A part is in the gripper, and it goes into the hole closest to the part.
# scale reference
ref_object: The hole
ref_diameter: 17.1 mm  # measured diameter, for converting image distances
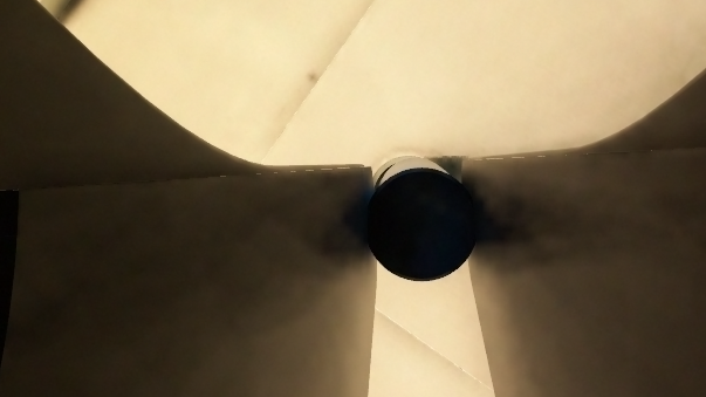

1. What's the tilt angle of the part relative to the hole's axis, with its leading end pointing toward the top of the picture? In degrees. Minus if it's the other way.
+5.7
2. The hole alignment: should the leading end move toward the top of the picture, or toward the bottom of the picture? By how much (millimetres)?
0.3 mm down
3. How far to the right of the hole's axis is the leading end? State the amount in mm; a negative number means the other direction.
+1.5
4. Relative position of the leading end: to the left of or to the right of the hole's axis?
right
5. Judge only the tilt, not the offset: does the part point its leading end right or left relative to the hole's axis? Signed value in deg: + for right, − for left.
-1.2
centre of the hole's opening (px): (408, 195)
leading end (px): (415, 194)
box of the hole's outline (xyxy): [368, 156, 448, 236]
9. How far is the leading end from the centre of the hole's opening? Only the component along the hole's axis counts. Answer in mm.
Unclear from nearly end-on: about 0 to 11 mm. A look from the side would help.
